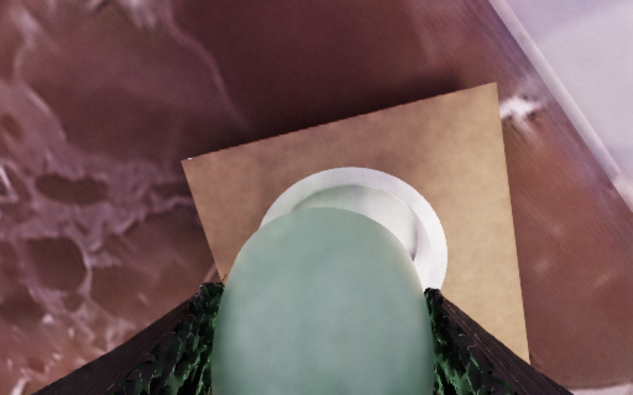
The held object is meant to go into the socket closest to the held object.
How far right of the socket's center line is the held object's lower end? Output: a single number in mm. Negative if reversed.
-9.9
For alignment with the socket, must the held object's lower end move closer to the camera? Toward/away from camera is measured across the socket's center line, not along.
No
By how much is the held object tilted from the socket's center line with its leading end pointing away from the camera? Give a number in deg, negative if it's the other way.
-4
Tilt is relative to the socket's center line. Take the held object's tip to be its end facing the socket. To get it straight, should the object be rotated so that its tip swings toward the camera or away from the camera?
Away from the camera
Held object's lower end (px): (323, 295)
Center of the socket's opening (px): (349, 262)
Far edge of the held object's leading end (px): (328, 370)
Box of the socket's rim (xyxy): [269, 183, 431, 333]
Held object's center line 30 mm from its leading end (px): (321, 369)
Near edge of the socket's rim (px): (346, 183)
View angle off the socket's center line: 25°
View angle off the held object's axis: 34°
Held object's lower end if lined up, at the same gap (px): (354, 299)
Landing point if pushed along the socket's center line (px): (324, 259)
